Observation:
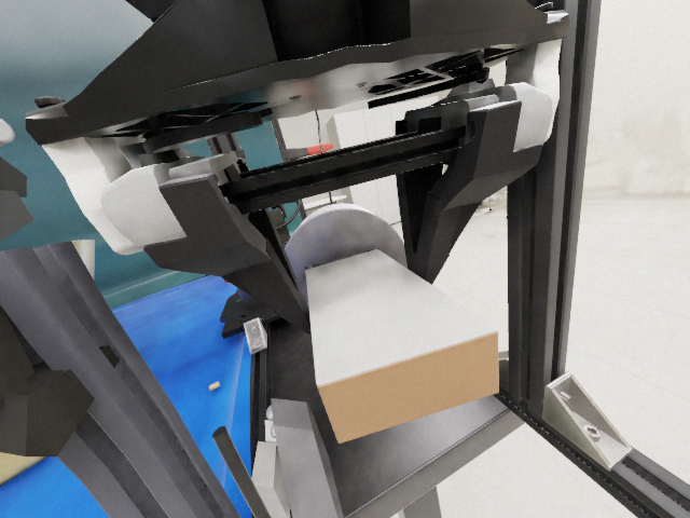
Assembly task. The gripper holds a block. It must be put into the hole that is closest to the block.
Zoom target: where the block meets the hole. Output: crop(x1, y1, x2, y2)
crop(190, 160, 500, 470)
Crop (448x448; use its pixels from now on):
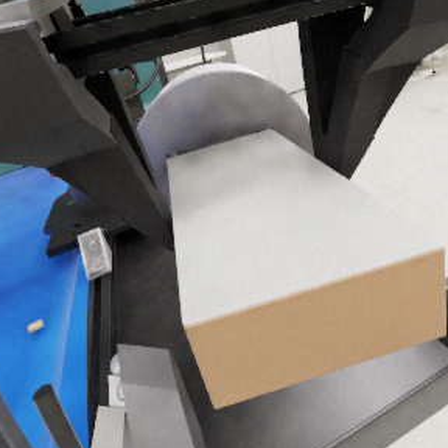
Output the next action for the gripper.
Swing the block's tail end 7° left, pivoting on its leading end. Shift the block 1.7 mm away from the camera. Then slide it straight in.
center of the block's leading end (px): (225, 166)
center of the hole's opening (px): (225, 165)
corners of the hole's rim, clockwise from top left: (164, 154), (273, 127), (282, 175), (180, 200)
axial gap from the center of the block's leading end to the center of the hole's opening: 5.7 mm
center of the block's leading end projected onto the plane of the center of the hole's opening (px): (224, 162)
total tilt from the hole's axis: 7°
